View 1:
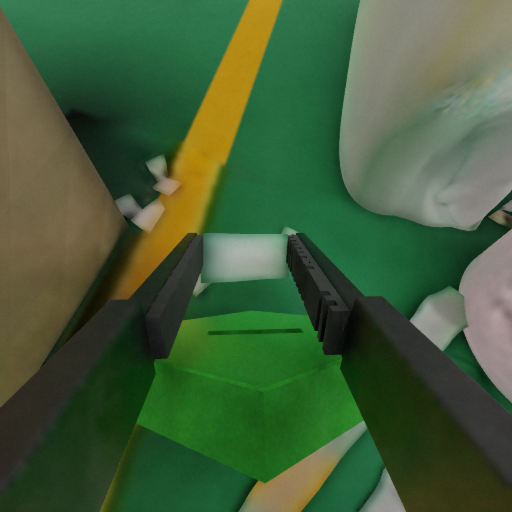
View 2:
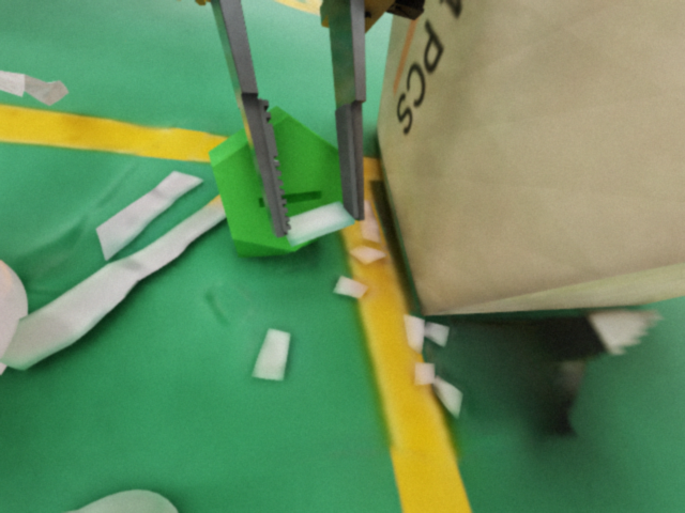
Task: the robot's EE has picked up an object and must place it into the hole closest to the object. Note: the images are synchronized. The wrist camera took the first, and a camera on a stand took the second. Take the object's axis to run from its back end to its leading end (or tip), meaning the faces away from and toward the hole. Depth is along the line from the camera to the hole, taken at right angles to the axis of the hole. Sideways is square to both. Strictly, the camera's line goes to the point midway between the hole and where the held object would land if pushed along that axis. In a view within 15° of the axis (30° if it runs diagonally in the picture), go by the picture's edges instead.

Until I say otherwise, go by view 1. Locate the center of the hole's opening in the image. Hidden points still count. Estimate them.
(255, 331)
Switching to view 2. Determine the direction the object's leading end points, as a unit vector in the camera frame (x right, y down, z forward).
[-0.47, -0.65, 0.60]
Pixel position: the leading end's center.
(310, 211)
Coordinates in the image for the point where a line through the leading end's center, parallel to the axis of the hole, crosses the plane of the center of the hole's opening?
(297, 194)
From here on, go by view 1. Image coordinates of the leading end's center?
(246, 281)
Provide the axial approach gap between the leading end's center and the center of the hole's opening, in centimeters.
2.2 cm
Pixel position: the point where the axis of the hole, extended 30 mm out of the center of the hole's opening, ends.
(254, 262)
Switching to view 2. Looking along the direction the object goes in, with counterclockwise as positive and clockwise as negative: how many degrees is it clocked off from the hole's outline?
9°
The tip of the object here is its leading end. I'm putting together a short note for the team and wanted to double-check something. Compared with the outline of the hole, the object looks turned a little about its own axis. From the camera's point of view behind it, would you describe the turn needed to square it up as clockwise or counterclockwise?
Clockwise
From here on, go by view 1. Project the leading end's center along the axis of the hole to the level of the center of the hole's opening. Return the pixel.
(246, 333)
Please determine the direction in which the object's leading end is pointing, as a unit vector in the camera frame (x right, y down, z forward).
[0.02, 1.00, -0.06]
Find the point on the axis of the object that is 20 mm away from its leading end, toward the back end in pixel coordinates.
(245, 235)
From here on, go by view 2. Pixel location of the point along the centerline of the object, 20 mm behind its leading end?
(325, 231)
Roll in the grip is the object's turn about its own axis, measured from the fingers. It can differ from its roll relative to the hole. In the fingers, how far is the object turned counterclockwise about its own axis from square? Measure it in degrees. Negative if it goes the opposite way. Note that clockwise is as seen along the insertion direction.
9
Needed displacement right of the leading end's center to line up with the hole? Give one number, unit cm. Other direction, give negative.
-0.4
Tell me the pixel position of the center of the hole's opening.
(292, 198)
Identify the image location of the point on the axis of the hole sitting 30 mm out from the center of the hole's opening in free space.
(309, 223)
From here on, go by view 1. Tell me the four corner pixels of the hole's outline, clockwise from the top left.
(208, 330), (300, 328), (304, 332), (206, 335)
